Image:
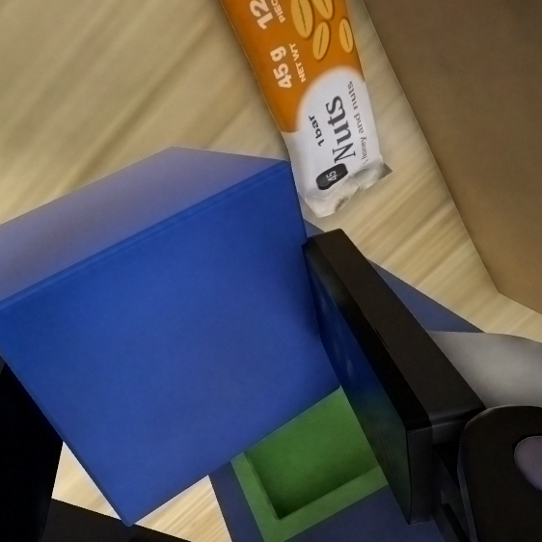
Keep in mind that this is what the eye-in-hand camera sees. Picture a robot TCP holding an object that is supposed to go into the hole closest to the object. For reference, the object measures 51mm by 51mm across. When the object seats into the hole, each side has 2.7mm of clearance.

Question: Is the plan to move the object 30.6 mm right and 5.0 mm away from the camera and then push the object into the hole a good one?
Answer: Not yet. Swing the object's tail end 4.5 degrees left and 4.5 degrees towards the camera, pivoting on its leading end. Turn it 8.9 degrees clockwise, as seen from its tail end. Then make that move, and slide it straight in.
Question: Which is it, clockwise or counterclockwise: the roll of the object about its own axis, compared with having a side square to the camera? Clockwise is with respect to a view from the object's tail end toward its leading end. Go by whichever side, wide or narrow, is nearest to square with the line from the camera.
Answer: Counterclockwise
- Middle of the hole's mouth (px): [314, 379]
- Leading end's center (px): [191, 381]
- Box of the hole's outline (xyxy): [201, 287, 488, 522]
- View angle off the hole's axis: 37.8 degrees
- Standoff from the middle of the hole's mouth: 25.5 mm
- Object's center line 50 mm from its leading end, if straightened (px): [92, 219]
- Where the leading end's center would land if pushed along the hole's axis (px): [225, 435]
